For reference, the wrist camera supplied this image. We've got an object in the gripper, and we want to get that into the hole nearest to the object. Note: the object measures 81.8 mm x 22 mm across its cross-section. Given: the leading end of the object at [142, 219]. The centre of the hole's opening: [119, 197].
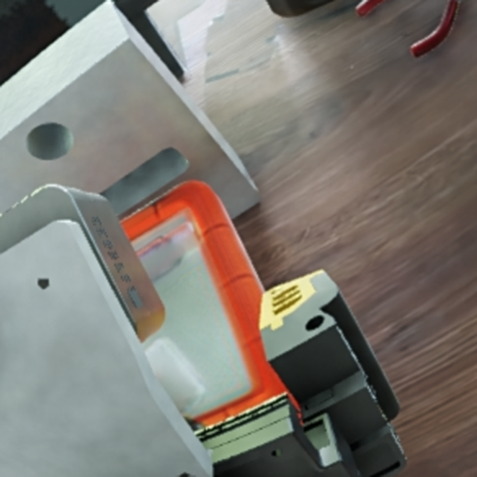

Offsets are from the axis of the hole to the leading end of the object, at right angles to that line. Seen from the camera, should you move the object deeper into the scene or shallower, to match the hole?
Shallower
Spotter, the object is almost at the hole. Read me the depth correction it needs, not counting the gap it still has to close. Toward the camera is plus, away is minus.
+6 mm
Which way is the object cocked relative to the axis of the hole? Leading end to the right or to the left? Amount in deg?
0.2 degrees right
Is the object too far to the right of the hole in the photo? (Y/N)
Y
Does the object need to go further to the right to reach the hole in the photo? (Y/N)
N
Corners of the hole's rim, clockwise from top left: [49, 227], [171, 143], [192, 166], [75, 243]
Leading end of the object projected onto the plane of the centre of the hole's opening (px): [136, 199]
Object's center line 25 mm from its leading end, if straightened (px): [154, 256]
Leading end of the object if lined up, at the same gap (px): [125, 217]
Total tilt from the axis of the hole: 0.3 degrees
